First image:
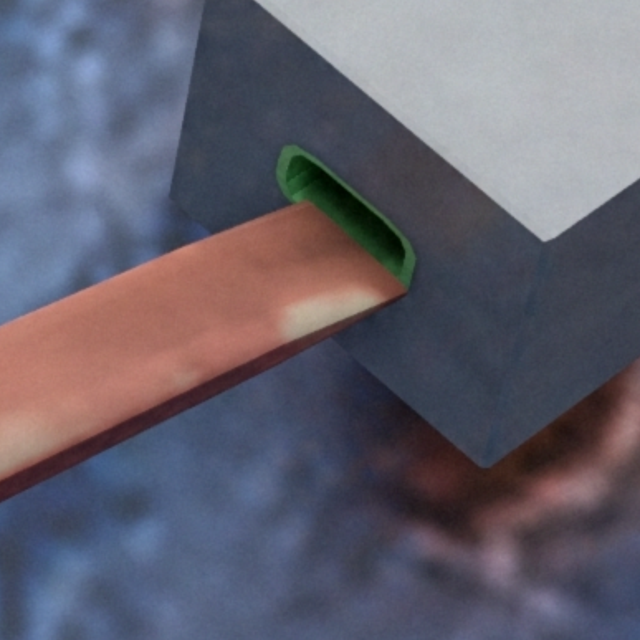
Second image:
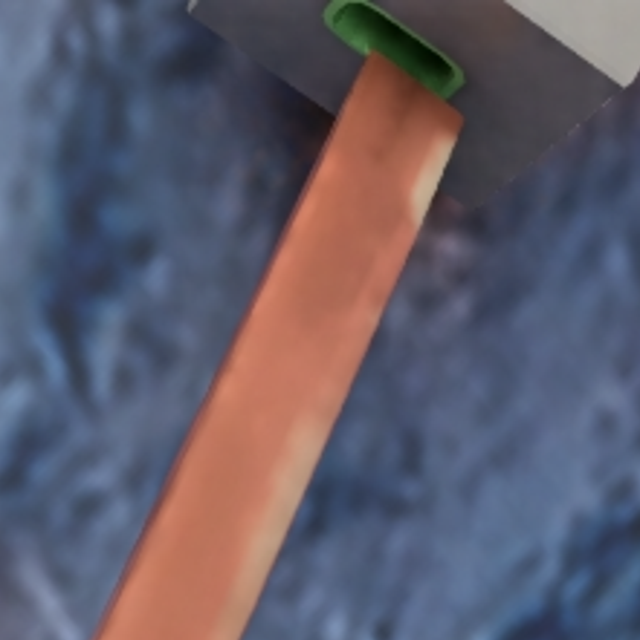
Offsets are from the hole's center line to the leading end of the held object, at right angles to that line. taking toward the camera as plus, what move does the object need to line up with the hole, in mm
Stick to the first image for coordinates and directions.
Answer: -3 mm
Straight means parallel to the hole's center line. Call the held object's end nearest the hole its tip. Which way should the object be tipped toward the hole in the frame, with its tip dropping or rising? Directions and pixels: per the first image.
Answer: rising
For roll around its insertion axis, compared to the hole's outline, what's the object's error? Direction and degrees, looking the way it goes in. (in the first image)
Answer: Clockwise 2°
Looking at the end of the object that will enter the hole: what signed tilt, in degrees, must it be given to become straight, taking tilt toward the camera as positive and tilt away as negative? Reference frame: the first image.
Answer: 13°
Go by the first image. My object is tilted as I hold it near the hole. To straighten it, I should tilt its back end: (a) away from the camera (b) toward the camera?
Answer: a
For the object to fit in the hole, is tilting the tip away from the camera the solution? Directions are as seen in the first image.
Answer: No
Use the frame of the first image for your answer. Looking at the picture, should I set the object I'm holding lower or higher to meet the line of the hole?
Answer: higher
